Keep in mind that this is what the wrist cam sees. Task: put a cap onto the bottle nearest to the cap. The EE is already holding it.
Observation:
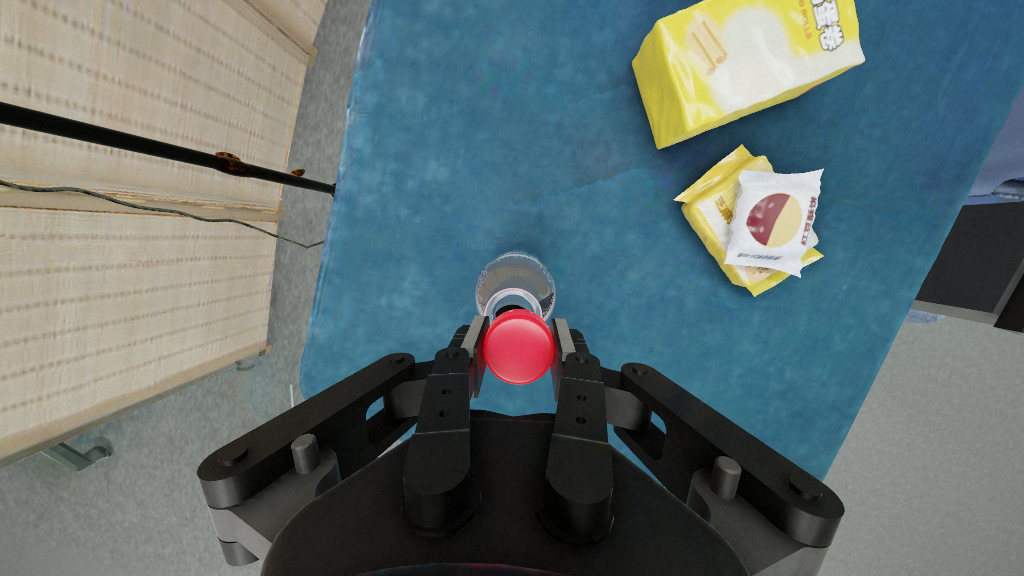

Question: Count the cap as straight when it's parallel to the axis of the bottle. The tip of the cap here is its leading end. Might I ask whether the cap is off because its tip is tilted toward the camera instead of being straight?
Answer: No

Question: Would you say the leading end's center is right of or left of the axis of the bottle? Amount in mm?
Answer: 4 mm right

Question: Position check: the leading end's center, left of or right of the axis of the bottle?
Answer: right

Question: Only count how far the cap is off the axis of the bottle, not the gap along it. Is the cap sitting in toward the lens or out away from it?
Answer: out

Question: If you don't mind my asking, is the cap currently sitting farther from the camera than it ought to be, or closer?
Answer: farther

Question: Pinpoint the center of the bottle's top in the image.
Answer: [512, 324]

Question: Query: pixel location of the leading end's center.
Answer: [518, 341]

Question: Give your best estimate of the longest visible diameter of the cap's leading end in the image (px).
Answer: 66

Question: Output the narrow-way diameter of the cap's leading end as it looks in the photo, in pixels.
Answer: 64

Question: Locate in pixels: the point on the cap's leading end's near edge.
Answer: [521, 309]

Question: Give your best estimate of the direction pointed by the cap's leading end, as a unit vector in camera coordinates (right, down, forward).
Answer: [0.03, -0.06, 1.00]

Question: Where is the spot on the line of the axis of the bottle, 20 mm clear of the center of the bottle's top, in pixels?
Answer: [511, 336]

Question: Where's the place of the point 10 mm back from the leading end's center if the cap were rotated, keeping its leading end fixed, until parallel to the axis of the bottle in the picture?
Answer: [518, 349]

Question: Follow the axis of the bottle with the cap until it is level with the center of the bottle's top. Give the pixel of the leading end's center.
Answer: [519, 330]

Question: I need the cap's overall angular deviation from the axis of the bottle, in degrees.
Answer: 6
